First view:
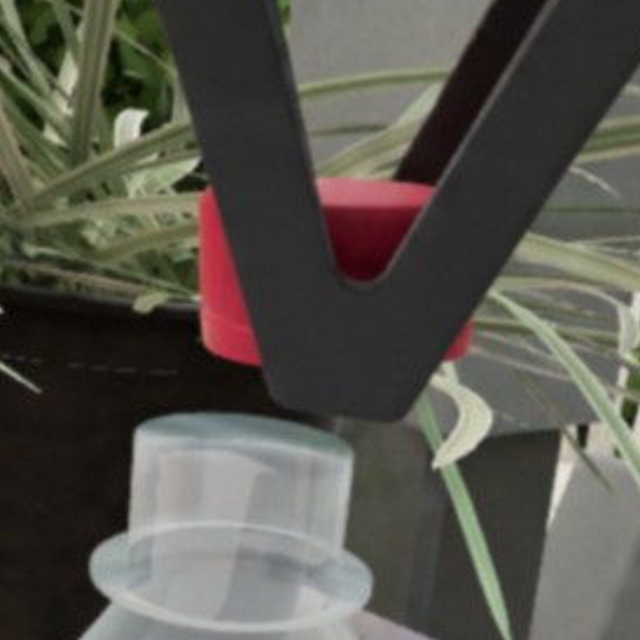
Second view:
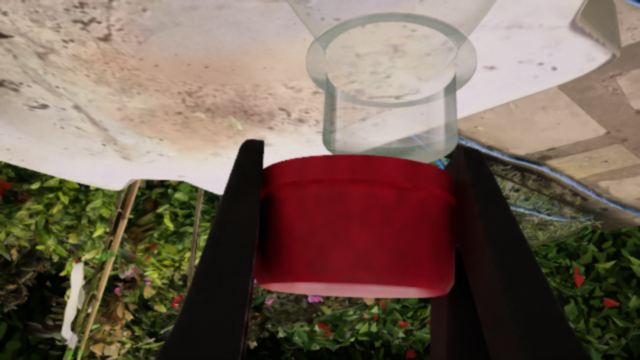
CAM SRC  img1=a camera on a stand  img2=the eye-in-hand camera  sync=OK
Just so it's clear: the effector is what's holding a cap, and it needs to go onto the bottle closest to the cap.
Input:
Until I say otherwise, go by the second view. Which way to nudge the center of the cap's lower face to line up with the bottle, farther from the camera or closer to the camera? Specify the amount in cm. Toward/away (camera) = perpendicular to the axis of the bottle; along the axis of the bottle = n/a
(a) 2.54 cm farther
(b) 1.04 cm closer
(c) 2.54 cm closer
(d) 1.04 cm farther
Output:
d

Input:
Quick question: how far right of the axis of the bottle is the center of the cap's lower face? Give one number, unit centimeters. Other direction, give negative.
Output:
-0.57

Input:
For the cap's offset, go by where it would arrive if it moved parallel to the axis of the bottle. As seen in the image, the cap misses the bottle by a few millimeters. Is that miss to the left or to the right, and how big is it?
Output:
To the left, 5.7 mm

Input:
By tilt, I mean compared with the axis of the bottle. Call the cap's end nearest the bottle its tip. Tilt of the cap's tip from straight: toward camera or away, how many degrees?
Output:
Toward, 7°

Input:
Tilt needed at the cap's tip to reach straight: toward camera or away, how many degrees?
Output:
Away, 7°
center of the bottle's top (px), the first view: [247, 441]
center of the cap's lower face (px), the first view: [339, 341]
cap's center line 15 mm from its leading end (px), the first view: [338, 215]
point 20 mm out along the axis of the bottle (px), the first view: [262, 271]
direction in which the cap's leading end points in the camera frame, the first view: [-0.05, 0.94, 0.34]
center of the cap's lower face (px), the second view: [355, 181]
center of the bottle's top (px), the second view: [389, 142]
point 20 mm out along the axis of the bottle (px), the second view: [387, 247]
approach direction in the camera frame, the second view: [0.05, -0.93, 0.35]
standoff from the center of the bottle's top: 1.18 cm
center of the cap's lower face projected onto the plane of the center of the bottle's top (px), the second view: [357, 116]
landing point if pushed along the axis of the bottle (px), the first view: [329, 435]

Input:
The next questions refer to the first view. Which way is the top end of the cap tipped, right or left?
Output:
It's tipped left.
